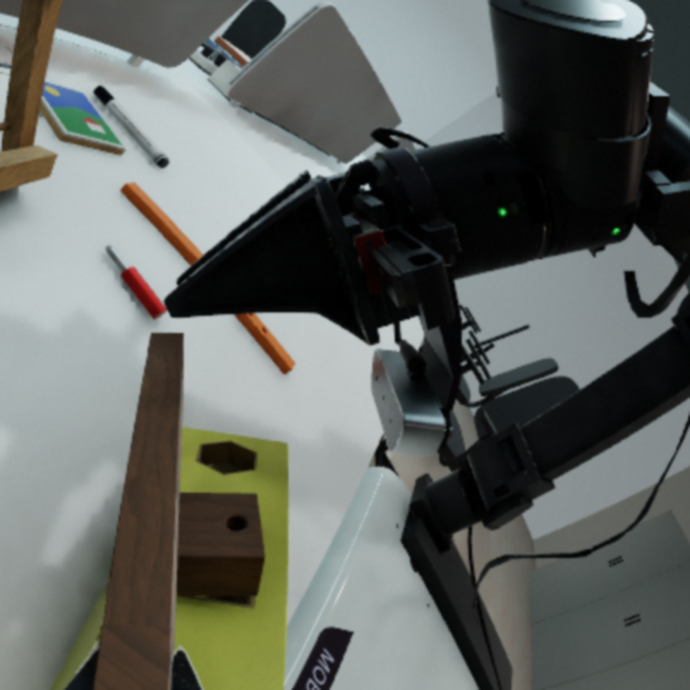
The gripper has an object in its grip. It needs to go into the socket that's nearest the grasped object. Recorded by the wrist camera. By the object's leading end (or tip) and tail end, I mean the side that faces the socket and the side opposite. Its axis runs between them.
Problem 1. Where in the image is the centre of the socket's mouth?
(204, 565)

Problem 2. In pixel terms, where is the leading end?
(207, 563)

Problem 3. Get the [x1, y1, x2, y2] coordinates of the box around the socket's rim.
[146, 530, 256, 605]

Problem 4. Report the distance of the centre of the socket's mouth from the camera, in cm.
17.6 cm

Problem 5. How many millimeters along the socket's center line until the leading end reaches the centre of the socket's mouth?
5.8 mm

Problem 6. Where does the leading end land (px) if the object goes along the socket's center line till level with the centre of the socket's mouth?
(206, 575)

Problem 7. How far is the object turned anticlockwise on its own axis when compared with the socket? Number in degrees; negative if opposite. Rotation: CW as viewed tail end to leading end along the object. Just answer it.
9

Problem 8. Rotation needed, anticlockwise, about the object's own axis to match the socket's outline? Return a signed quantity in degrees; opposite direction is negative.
-9

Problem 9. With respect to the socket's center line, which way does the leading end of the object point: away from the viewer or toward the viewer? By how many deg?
away, 7°

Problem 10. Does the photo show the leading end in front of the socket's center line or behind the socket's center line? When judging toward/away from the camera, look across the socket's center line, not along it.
in front

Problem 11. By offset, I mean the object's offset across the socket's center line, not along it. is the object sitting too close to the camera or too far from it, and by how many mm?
too close to the camera, 4.6 mm
